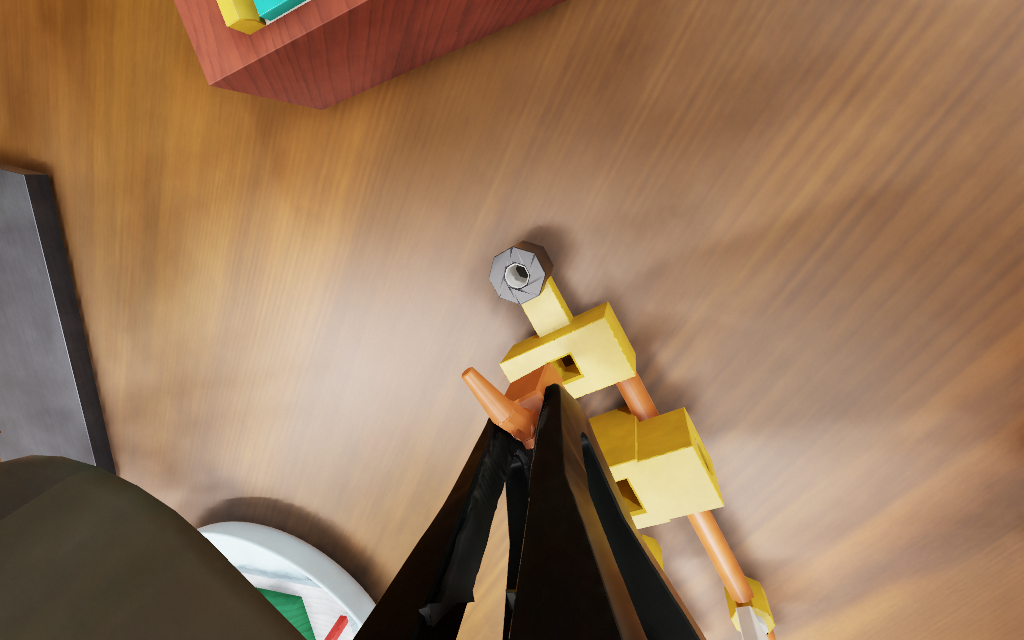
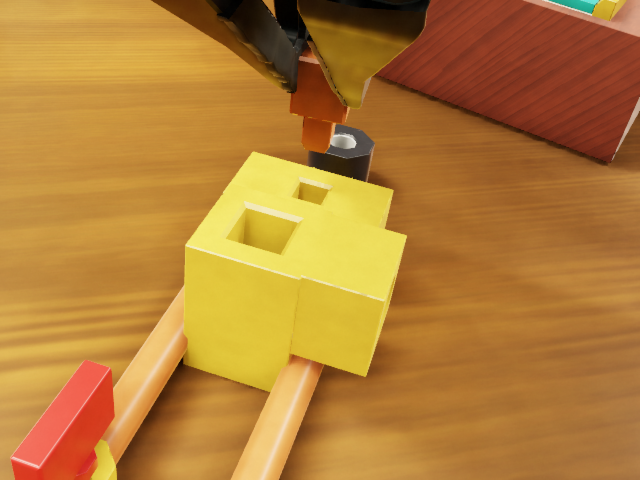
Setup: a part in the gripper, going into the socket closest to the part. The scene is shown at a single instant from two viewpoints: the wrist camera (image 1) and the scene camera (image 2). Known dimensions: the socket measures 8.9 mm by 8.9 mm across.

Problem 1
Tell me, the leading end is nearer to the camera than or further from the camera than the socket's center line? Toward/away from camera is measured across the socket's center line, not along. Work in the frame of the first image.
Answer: Nearer

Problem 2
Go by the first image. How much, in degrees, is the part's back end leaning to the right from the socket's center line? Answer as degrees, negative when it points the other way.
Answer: 2

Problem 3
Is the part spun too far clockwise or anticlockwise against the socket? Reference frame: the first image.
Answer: anticlockwise

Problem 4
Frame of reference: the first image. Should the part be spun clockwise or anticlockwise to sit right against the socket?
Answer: clockwise

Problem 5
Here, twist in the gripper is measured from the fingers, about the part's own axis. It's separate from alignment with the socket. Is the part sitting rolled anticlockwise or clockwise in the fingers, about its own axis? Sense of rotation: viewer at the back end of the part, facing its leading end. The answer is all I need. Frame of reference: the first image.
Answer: Anticlockwise

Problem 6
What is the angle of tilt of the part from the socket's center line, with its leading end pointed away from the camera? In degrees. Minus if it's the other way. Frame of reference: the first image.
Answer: -2

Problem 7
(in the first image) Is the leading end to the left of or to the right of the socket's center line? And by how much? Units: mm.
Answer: Left, 5 mm

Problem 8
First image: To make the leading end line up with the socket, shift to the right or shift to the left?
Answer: Right

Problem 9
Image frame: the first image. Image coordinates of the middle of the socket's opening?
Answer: [564, 369]

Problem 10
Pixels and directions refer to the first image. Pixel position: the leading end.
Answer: [548, 372]

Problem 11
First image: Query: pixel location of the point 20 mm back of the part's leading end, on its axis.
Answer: [537, 403]

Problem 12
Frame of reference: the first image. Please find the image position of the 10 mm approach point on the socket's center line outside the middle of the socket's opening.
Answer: [560, 382]

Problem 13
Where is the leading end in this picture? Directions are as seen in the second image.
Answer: [316, 146]

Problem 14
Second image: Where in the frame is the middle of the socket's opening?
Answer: [310, 190]

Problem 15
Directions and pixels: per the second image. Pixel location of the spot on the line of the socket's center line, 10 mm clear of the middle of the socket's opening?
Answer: [314, 161]

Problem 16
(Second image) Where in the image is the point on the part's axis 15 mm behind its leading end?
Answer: [322, 100]

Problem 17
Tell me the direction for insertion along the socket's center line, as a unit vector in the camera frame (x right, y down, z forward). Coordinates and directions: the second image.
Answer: [-0.13, 0.77, 0.62]

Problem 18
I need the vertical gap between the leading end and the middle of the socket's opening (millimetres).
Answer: 11 mm

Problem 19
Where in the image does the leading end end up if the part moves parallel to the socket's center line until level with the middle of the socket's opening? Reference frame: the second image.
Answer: [311, 180]

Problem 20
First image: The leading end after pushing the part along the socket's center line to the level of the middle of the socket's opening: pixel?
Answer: [554, 358]
